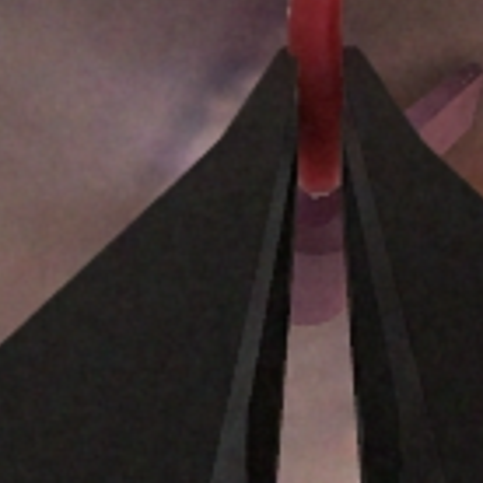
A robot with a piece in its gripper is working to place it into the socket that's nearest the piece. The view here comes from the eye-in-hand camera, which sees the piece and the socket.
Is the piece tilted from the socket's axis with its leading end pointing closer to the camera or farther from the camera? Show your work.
Leading end at [318, 187]
30 mm back along its center line: [318, 58]
If it were straight, that would be at [339, 53]
The difference has a component of 7.6 px closer to the camera
At about 4.11 px/mm, that's 7.6 / 4.11 = 1.8 mm
Its tail end leans asin(1.8 / 30) = 3° that way, so its leading end points farther from the camera
Answer: Farther
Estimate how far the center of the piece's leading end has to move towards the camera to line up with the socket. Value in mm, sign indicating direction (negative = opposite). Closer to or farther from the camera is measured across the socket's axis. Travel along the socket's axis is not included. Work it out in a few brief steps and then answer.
Leading end at [318, 187], socket at [311, 202]
Gap along the axis ≈ 9.9 mm
Pushed straight in, it lands at [312, 226]
Its miss has a component of 23.4 px closer to the camera
Scale that way ≈ 4.65 px/mm
Offset = 23.4 / 4.65 = 5.0 mm
Answer: -5.0
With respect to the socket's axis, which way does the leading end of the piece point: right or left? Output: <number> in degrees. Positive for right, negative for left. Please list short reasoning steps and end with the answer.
Leading end at [318, 187]
30 mm back along its center line: [318, 58]
If it were straight, that would be at [339, 53]
The difference has a component of 19.7 px left
At about 6.27 px/mm, that's 19.7 / 6.27 = 3.1 mm
Its tail end leans asin(3.1 / 30) = 6° that way, so its leading end points right
Answer: 6
